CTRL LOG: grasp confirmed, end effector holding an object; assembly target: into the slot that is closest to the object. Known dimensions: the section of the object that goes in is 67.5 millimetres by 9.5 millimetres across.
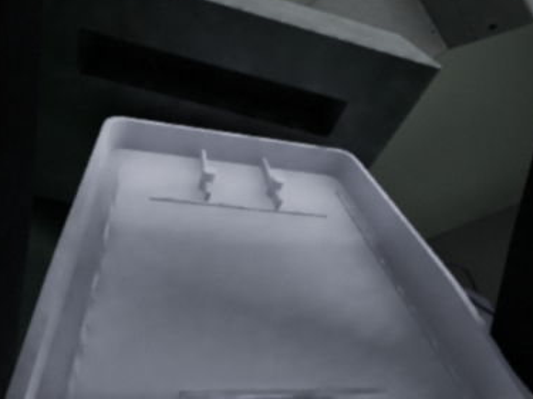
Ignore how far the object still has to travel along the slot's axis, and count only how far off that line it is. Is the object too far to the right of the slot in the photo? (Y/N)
Y

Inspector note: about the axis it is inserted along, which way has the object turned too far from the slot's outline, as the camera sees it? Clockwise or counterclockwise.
counterclockwise

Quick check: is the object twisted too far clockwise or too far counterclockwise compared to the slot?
counterclockwise

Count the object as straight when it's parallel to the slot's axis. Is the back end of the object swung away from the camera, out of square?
No

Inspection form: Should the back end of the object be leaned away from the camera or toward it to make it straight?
The back end should be leaned 3° away from the camera.

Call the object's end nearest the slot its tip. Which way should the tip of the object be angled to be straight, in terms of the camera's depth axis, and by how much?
Toward the camera, 3°

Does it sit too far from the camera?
Yes.

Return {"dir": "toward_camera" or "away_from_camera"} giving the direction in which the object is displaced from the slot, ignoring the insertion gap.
{"dir": "away_from_camera"}

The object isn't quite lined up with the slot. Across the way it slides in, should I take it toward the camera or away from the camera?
toward

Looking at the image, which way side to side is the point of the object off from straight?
Left

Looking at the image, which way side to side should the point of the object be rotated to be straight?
Right

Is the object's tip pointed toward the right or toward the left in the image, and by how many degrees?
Toward the left, 9°
